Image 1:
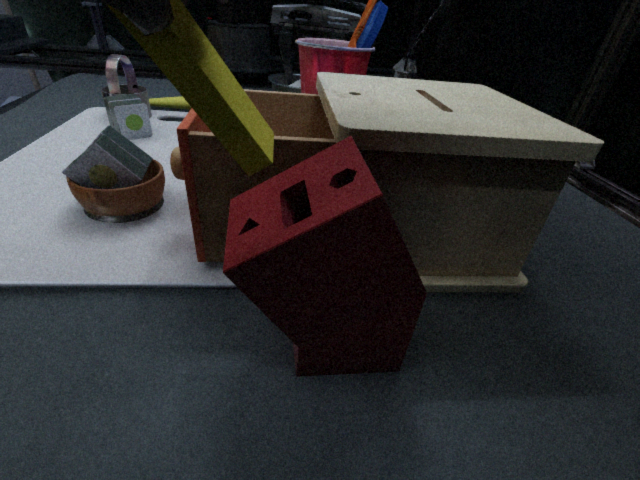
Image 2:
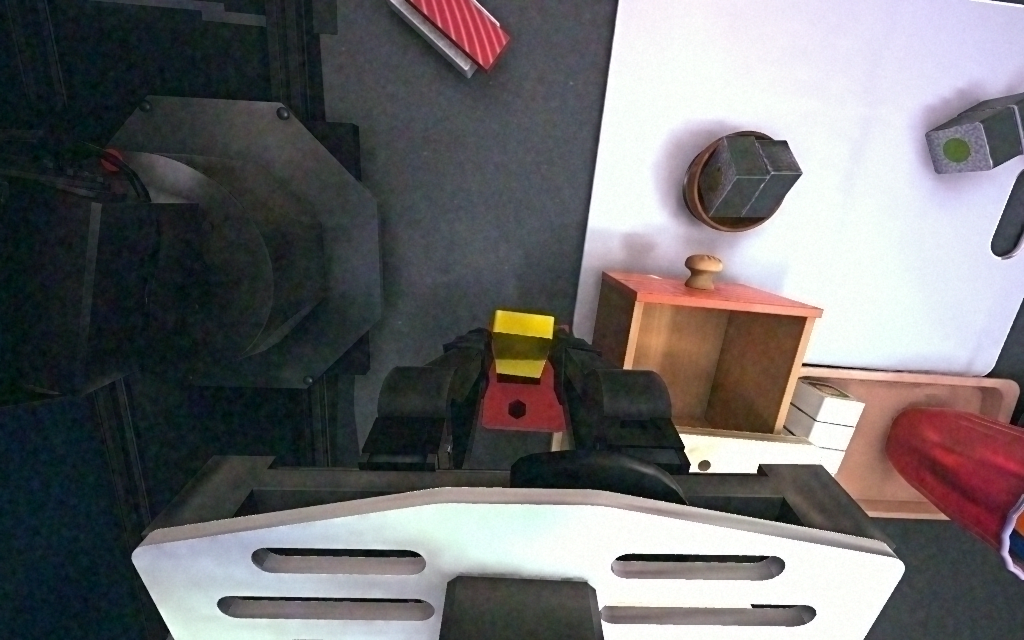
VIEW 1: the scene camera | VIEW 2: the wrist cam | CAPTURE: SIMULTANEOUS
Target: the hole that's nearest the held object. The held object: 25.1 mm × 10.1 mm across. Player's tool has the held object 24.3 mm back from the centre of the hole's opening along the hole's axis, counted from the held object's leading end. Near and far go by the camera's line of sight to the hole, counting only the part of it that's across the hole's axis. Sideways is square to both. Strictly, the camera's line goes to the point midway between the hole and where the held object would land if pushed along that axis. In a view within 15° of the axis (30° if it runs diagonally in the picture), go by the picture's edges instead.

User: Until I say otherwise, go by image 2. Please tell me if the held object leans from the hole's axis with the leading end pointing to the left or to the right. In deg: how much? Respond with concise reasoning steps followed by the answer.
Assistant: Leading end at (518, 367)
50 mm back along its center line: (521, 341)
If it were straight, that would be at (520, 348)
The difference has a component of 1.4 px to the right
At about 2.17 px/mm, that's 1.4 / 2.17 = 0.6 mm
Its tail end leans asin(0.6 / 50) = 1° that way, so its leading end points to the left
So: Left, 1 degree
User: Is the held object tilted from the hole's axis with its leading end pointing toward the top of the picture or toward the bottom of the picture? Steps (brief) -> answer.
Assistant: Leading end at (518, 367)
50 mm back along its center line: (521, 341)
If it were straight, that would be at (520, 348)
The difference has a component of 6.7 px toward the top of the picture
At about 2.12 px/mm, that's 6.7 / 2.12 = 3.2 mm
Its tail end leans asin(3.2 / 50) = 4° that way, so its leading end points toward the bottom of the picture
So: Down
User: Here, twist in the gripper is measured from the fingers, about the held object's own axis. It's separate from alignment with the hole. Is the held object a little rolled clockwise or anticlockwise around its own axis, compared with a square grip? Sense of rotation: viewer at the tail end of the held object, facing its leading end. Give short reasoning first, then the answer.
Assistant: Across its leading end, its midline runs from (497, 364) to (540, 370)
Square in the fingers, that would run from (497, 366) to (540, 368)
So it's rolled about 5° clockwise
So: Clockwise
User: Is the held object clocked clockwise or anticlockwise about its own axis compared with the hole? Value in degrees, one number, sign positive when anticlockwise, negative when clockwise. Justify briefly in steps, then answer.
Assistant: Across its leading end, its midline runs from (497, 364) to (540, 370)
Matched to the hole, that would run from (497, 366) to (540, 368)
So it's rolled about 4° clockwise
So: -4
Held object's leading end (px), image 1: (263, 154)
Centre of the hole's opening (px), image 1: (294, 202)
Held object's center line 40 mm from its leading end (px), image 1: (183, 50)
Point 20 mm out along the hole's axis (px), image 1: (268, 164)
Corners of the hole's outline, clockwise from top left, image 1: (279, 192), (304, 179), (312, 215), (283, 229)
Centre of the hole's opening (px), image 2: (518, 373)
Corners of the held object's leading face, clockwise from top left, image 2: (498, 356), (541, 361), (539, 378), (496, 372)
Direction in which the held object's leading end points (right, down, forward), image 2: [-0.01, 0.34, 0.94]
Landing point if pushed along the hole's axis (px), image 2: (518, 374)
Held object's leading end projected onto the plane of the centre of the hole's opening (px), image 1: (295, 202)
